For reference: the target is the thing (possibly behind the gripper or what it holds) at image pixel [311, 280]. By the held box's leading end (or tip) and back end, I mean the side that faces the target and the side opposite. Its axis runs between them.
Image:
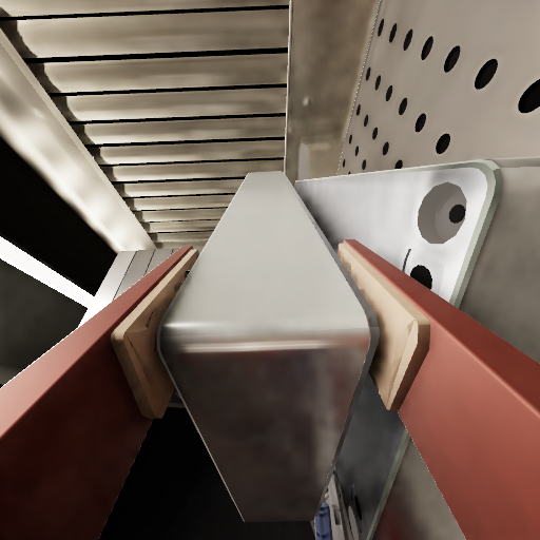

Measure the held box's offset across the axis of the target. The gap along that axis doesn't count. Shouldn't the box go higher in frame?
Yes
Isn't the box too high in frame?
No
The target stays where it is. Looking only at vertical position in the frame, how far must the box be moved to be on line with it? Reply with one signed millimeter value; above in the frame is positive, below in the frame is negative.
+2.4 mm
